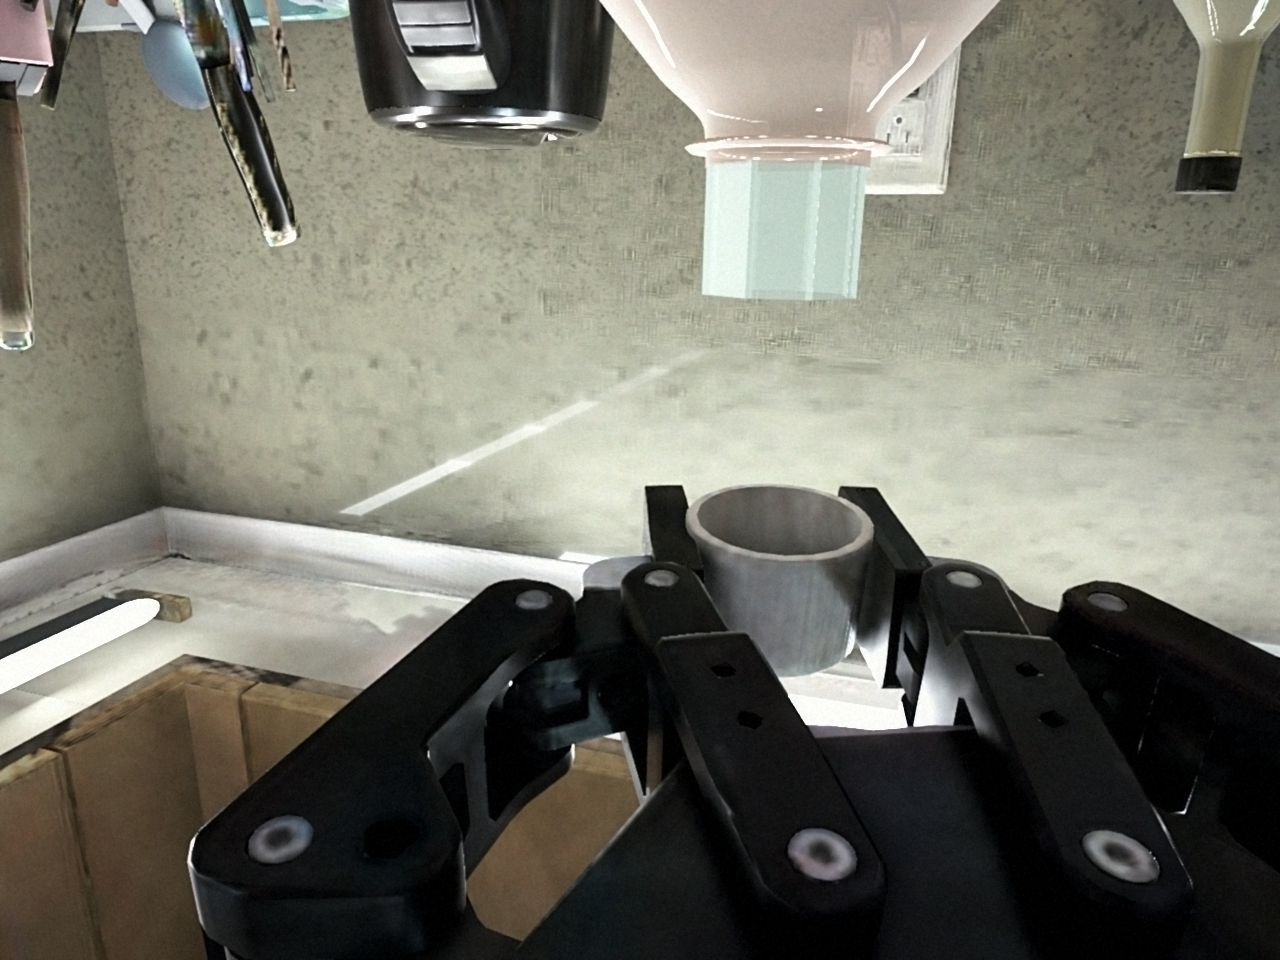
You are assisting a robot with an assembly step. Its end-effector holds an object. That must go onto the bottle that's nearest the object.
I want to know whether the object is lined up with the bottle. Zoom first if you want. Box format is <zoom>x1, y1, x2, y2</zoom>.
<zoom>490, 170, 1090, 770</zoom>
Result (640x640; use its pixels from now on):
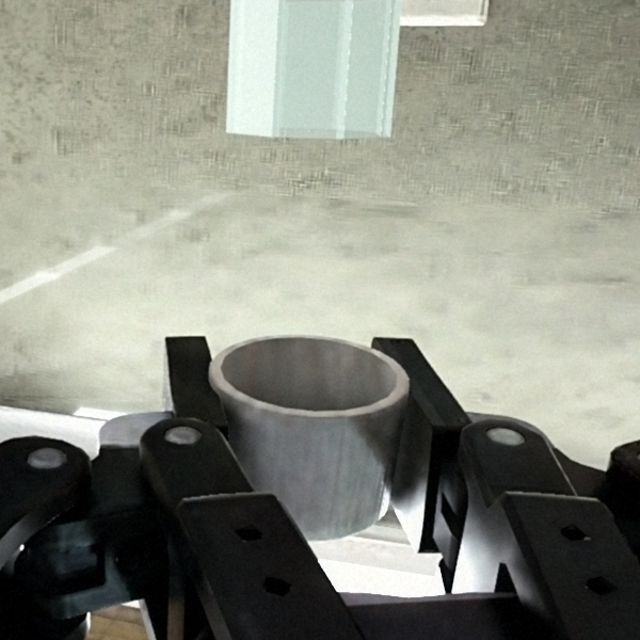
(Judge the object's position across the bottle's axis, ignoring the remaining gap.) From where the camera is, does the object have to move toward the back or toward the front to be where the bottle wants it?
back
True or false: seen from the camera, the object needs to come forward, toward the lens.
False
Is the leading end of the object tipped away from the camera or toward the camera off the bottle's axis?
Toward
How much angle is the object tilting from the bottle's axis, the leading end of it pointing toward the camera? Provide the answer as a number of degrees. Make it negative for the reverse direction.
7
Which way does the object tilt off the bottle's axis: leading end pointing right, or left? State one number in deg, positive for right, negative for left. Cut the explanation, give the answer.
1
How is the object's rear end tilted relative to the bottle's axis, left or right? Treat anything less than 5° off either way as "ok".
ok
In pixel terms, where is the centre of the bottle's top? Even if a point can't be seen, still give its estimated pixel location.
(306, 132)
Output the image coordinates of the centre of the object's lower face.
(308, 370)
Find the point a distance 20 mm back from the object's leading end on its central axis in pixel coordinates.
(298, 476)
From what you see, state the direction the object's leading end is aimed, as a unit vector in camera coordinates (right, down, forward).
[0.02, -0.92, -0.39]
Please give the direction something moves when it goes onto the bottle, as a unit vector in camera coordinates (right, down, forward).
[0.02, -0.96, -0.27]
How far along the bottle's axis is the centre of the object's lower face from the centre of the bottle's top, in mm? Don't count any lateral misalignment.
37.0 mm
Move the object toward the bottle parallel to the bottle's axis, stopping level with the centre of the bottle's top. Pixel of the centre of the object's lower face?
(323, 136)
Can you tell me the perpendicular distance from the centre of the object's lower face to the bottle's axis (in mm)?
8.2 mm
